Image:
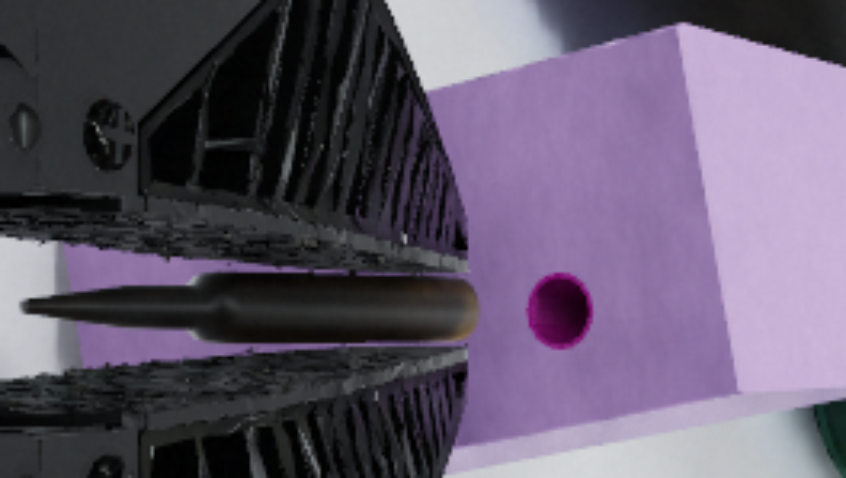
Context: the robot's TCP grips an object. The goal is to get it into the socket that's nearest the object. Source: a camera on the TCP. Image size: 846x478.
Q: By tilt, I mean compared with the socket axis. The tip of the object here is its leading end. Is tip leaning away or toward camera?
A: toward
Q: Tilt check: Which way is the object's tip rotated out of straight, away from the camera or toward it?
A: The tip is rotated 13° toward the camera.
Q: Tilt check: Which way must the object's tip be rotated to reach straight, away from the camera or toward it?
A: The tip must be rotated 13° away from the camera.
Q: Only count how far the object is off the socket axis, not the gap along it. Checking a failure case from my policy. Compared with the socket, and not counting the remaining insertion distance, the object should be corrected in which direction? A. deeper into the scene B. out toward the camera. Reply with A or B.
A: B
